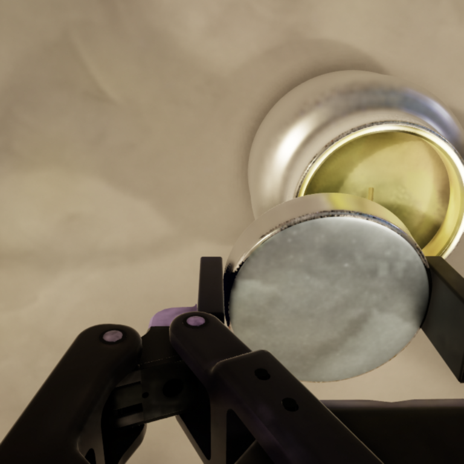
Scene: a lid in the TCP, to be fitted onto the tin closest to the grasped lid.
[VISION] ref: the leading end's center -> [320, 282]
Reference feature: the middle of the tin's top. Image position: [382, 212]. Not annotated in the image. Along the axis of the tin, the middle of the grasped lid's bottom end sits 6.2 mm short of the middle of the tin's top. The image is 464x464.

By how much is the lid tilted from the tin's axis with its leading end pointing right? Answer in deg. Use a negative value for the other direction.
0.0
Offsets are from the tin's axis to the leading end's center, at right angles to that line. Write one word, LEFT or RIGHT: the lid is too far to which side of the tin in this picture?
LEFT
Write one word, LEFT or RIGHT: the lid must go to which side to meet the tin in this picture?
RIGHT
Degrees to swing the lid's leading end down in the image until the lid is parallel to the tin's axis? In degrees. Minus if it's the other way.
6.4
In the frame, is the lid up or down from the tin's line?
It's down from the line in the frame.
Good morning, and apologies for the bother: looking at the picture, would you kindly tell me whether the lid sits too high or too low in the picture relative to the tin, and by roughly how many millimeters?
Too low, by 21.7 mm
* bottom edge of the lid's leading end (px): [313, 357]
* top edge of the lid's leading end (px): [329, 191]
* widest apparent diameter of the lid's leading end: 198 px
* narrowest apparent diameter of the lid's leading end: 163 px
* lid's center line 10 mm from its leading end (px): [326, 299]
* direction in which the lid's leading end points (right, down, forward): [-0.02, -0.46, 0.89]
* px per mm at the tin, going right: 3.1
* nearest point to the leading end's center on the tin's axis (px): [388, 218]
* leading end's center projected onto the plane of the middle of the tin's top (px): [317, 273]
